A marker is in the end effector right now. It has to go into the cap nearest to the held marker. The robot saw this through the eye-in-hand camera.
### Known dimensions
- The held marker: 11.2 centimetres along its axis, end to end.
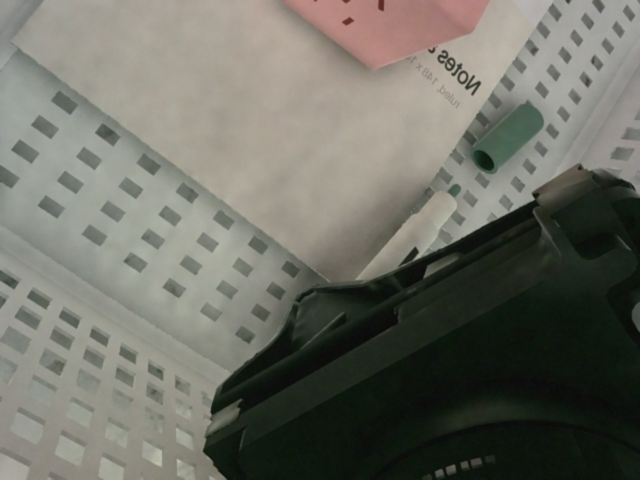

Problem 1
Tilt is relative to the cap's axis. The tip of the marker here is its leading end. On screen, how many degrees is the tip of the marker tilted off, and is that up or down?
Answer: 5°, up
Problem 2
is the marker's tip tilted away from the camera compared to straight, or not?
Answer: yes
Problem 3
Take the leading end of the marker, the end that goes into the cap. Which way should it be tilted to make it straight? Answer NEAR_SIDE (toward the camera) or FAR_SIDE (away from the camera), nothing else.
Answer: NEAR_SIDE
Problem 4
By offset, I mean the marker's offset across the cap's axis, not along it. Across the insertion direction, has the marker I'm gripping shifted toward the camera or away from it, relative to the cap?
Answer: It has shifted toward the camera.
